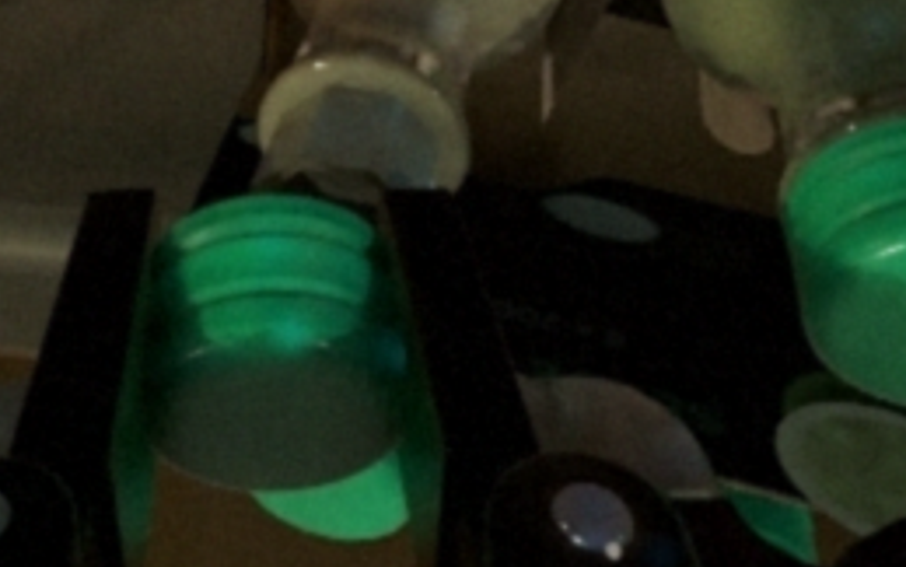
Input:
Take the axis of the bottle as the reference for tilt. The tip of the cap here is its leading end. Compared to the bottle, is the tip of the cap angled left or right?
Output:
Left.
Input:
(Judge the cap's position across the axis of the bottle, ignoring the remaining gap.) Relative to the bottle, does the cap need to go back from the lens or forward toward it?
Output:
Back from the lens, 1.5 mm.
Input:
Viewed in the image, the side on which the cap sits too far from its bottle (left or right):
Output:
Left
